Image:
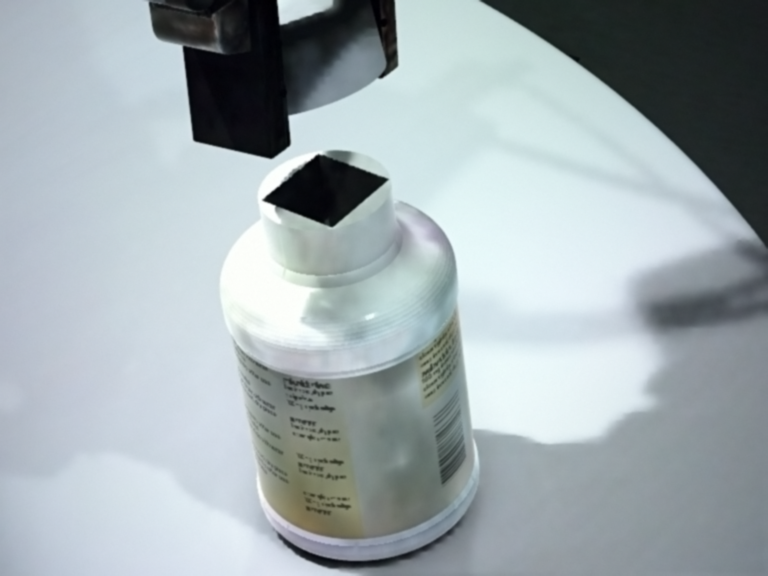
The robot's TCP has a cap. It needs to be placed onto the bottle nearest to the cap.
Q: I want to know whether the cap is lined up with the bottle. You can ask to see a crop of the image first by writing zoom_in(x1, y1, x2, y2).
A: zoom_in(120, 0, 430, 310)
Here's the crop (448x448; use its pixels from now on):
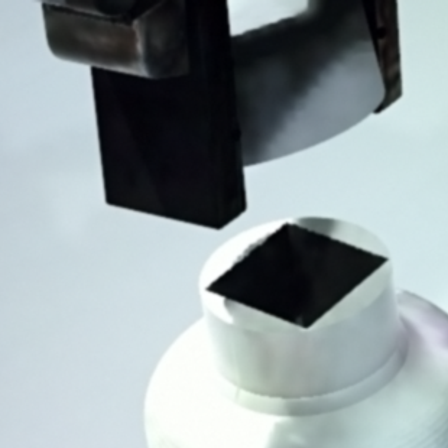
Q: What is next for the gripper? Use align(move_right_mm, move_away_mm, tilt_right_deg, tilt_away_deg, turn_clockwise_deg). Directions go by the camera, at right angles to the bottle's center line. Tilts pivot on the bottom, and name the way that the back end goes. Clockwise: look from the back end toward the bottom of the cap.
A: align(1.7, -0.2, 7, -15, 0)
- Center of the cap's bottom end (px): [261, 121]
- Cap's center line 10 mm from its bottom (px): [243, 60]
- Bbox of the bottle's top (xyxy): [199, 217, 391, 331]
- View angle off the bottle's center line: 55 degrees
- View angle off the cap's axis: 73 degrees
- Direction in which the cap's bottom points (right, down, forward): [0.25, 0.89, 0.39]
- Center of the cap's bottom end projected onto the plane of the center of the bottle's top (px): [284, 274]
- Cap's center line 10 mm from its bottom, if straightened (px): [252, 66]
